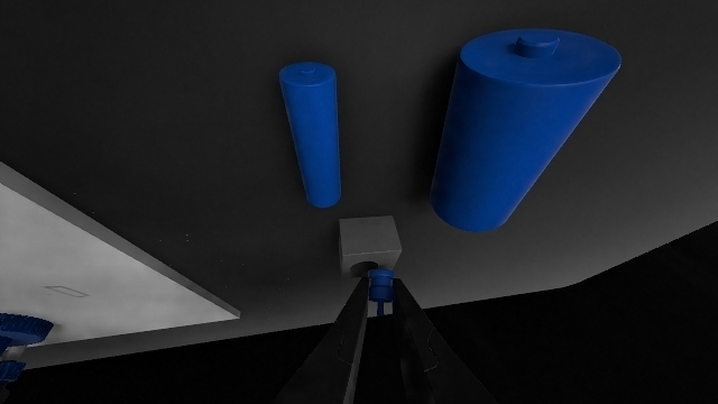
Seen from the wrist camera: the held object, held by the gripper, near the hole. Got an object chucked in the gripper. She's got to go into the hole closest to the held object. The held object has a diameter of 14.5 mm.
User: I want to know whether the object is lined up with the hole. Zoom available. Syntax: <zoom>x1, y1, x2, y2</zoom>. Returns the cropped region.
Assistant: <zoom>330, 230, 450, 350</zoom>
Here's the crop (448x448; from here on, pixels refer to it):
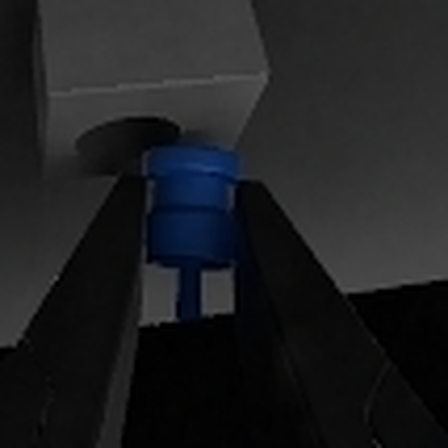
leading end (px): (191, 156)
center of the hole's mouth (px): (128, 139)
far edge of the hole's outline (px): (133, 159)
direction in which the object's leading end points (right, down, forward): [0.07, -0.86, 0.51]
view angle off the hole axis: 68.1°
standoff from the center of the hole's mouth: 4.3 mm
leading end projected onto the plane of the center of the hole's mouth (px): (185, 129)

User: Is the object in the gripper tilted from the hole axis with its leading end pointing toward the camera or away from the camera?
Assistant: toward

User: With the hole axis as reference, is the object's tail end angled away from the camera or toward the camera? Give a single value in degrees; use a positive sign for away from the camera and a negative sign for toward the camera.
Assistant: +6.8

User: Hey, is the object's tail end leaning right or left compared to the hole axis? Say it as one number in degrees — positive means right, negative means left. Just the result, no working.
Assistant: -12.3

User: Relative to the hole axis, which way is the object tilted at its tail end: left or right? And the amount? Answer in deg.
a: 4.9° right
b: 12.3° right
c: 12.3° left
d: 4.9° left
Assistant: c
